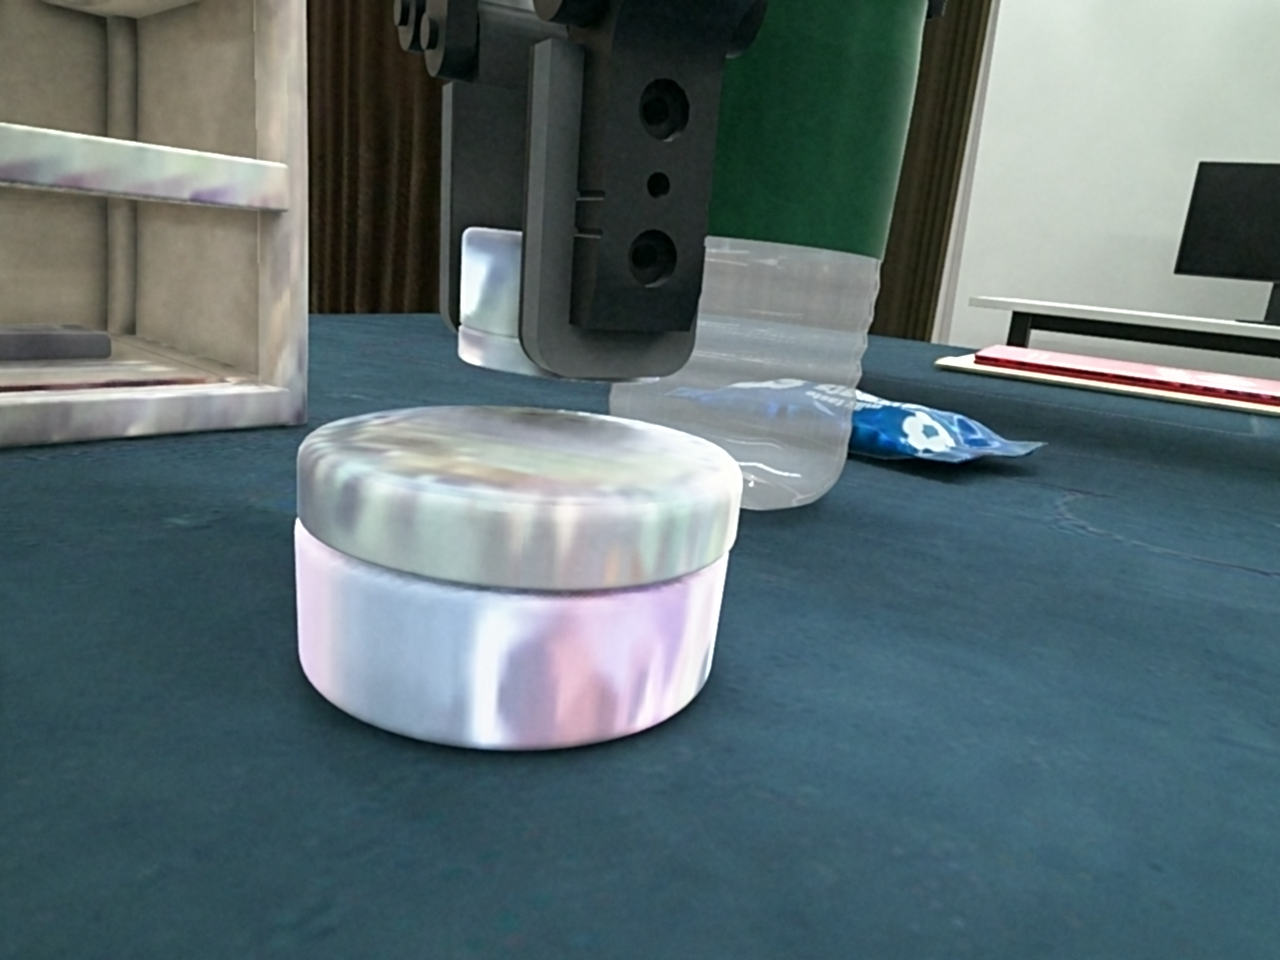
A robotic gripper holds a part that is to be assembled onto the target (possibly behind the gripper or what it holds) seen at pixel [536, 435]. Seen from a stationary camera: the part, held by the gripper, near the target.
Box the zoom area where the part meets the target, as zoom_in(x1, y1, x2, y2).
zoom_in(130, 0, 910, 780)
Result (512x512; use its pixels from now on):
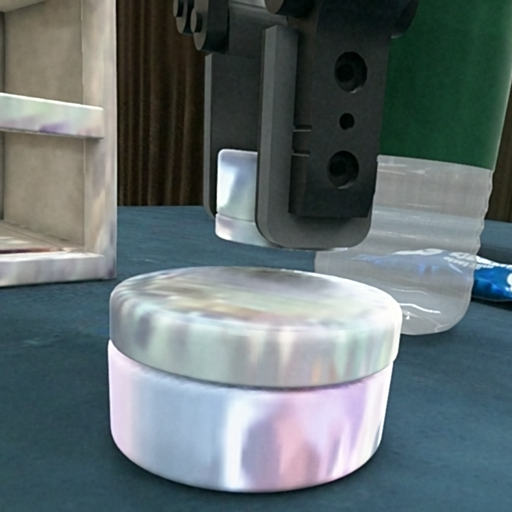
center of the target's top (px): (266, 285)
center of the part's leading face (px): (282, 243)
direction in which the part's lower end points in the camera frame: [-0.09, 0.96, 0.25]
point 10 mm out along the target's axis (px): (269, 238)
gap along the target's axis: 8 mm
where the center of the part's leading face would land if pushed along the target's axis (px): (279, 277)
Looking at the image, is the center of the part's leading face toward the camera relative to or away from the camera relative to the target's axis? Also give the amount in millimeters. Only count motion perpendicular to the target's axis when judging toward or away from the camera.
away, 10 mm
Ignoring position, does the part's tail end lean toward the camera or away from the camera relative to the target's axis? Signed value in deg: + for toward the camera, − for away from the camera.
0
